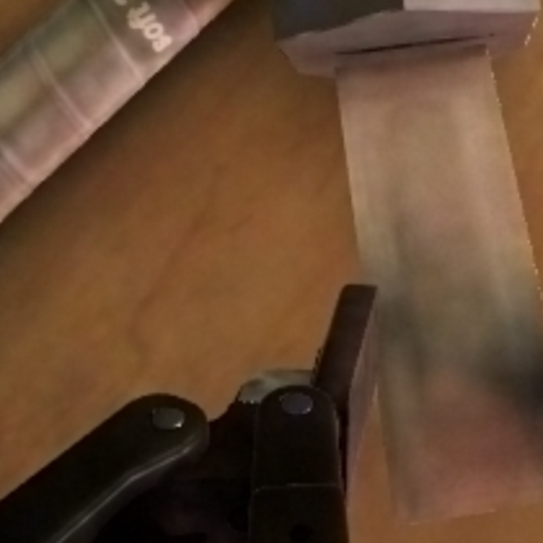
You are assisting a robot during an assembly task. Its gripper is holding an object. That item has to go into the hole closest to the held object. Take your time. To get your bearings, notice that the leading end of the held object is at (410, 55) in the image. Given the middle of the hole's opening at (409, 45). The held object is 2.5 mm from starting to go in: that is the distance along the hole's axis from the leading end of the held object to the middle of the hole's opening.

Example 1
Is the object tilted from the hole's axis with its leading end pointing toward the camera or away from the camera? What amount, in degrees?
15 deg away
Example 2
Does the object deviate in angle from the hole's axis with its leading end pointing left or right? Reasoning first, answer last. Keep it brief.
Leading end at (410, 55)
50 mm back along its center line: (447, 268)
If it were straight, that would be at (435, 276)
The difference has a component of 12.2 px right
At about 4.68 px/mm, that's 12.2 / 4.68 = 2.6 mm
Its tail end leans asin(2.6 / 50) = 3° that way, so its leading end points left
=> left
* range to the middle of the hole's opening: 21.9 cm
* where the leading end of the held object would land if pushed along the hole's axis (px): (408, 45)
